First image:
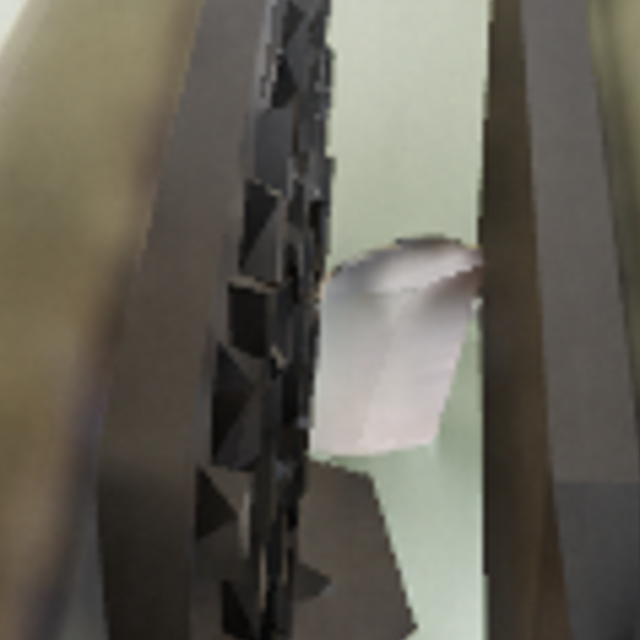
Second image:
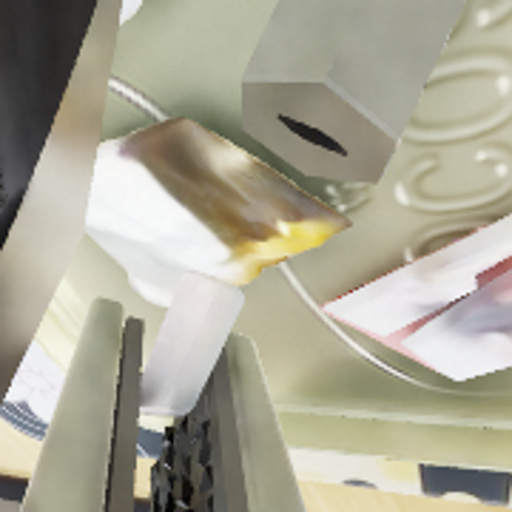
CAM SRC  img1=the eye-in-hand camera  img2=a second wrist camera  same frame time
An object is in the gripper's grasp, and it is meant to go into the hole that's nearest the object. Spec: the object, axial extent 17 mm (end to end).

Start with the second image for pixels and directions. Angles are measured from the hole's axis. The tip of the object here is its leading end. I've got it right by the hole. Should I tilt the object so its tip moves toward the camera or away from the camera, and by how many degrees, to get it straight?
Tip away from the camera, 14°

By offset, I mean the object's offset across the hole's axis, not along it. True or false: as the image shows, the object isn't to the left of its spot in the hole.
False

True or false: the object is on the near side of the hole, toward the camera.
False
